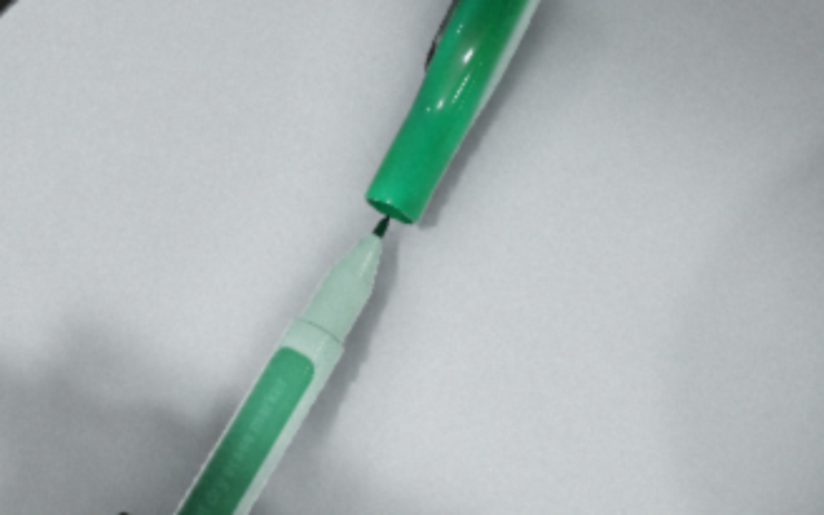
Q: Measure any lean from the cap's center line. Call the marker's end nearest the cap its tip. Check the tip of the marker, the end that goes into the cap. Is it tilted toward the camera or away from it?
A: Away from it
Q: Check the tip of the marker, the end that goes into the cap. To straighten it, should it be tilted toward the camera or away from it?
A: Toward the camera
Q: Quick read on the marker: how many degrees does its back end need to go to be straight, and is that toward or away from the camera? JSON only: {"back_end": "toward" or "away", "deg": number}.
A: {"back_end": "away", "deg": 13}
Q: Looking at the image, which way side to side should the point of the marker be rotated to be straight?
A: Left
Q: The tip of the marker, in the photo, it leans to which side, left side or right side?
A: right
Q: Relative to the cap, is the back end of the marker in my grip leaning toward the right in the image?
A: No
